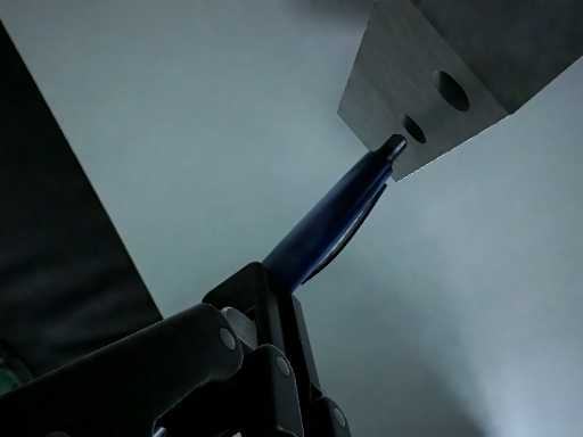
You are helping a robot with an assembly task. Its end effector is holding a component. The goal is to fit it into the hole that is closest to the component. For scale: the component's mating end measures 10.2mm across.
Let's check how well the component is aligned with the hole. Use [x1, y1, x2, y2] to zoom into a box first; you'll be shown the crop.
[300, 70, 480, 250]
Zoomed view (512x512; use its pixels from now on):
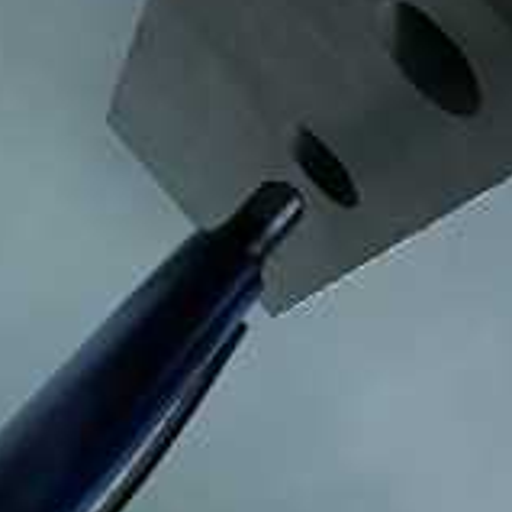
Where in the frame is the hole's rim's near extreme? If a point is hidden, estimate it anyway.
(332, 152)
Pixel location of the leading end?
(291, 190)
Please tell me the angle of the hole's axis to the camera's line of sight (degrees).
73
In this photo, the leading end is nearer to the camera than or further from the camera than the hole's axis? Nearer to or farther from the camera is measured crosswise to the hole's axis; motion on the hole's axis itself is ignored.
further
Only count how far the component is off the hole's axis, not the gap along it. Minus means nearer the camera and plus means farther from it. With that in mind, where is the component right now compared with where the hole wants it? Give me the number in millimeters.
+4 mm
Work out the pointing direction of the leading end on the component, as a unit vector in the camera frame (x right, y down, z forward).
[0.66, -0.73, 0.18]
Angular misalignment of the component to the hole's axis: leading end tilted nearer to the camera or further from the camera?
further
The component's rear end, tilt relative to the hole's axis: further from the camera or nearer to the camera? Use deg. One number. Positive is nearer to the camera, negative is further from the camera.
8
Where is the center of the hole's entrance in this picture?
(319, 164)
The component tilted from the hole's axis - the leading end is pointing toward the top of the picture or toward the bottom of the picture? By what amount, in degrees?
8° up
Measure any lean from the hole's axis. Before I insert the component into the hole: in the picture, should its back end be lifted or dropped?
Lifted
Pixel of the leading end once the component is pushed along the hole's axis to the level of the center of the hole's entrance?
(312, 172)
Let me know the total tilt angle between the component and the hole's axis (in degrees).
11
